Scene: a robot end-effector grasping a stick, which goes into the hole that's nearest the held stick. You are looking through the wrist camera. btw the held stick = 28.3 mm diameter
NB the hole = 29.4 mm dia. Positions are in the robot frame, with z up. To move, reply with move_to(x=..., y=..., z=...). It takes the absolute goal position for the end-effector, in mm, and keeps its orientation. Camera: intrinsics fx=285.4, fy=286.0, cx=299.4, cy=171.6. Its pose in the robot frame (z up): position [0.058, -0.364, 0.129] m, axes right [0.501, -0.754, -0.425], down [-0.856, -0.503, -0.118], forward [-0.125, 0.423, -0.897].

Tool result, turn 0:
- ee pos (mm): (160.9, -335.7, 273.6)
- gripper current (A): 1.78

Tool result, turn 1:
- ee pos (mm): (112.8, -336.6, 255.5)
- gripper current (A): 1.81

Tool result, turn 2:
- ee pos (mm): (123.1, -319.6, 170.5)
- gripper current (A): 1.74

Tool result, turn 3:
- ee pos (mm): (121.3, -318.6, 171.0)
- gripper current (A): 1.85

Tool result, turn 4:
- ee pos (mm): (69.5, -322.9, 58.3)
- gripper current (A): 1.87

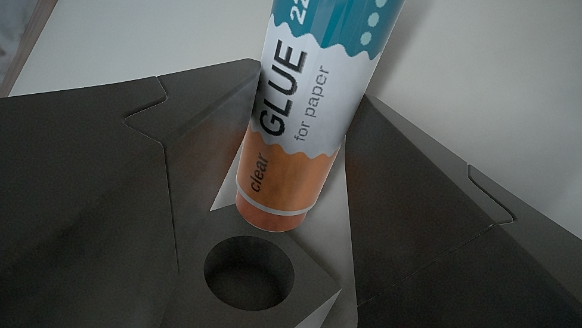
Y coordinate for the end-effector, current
-322.9 mm
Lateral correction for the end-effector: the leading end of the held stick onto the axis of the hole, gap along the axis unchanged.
move_to(x=63.1, y=-332.8, z=72.7)
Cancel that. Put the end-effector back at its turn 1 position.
move_to(x=112.8, y=-336.6, z=255.5)
